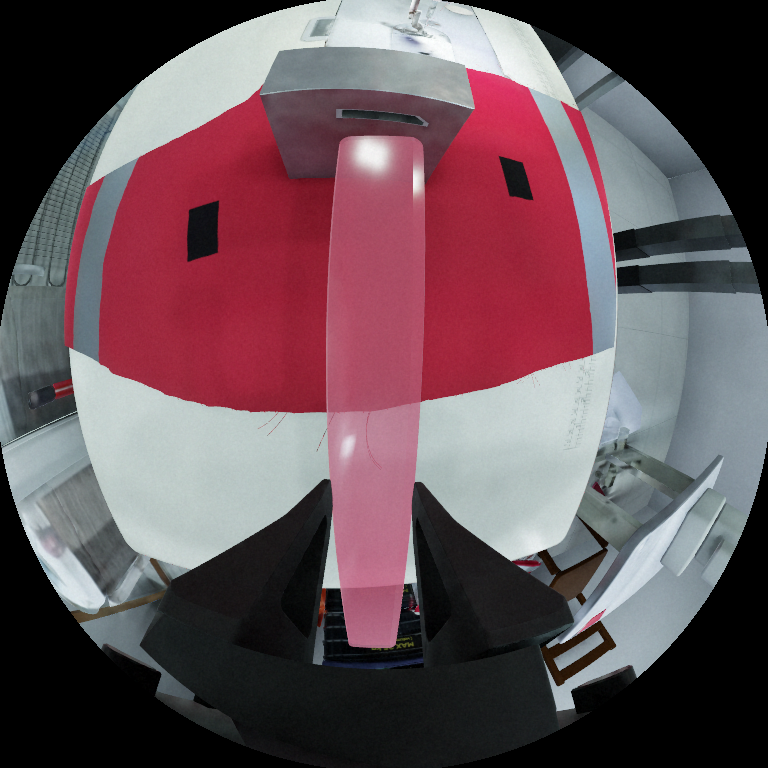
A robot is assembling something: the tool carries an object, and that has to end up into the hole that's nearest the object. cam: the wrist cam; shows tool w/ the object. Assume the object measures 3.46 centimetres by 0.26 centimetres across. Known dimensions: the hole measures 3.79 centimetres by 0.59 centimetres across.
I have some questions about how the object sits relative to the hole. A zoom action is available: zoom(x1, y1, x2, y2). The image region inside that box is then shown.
zoom(250, 50, 620, 420)
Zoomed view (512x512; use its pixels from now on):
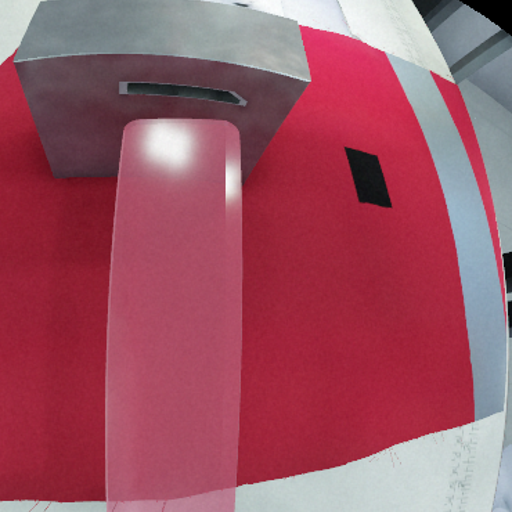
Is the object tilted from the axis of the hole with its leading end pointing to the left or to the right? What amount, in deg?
0°
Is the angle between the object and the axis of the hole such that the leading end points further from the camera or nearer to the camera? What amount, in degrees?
1° further
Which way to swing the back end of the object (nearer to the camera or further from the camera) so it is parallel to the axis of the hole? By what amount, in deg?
1° further
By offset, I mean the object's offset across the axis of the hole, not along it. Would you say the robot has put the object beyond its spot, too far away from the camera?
No
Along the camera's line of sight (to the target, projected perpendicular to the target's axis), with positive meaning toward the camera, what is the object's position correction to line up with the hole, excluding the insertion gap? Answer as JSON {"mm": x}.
{"mm": -3.2}
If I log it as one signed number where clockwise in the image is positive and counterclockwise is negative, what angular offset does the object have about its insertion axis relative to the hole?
-8°
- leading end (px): [182, 121]
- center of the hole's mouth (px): [184, 91]
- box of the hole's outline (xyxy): [126, 82, 240, 103]
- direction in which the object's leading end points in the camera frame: [0.03, -0.98, -0.18]
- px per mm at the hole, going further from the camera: 1.8
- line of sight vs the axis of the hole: 44°
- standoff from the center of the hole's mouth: 18.3 mm
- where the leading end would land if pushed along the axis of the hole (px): [183, 85]
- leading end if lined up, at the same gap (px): [183, 127]
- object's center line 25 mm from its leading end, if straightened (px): [179, 182]
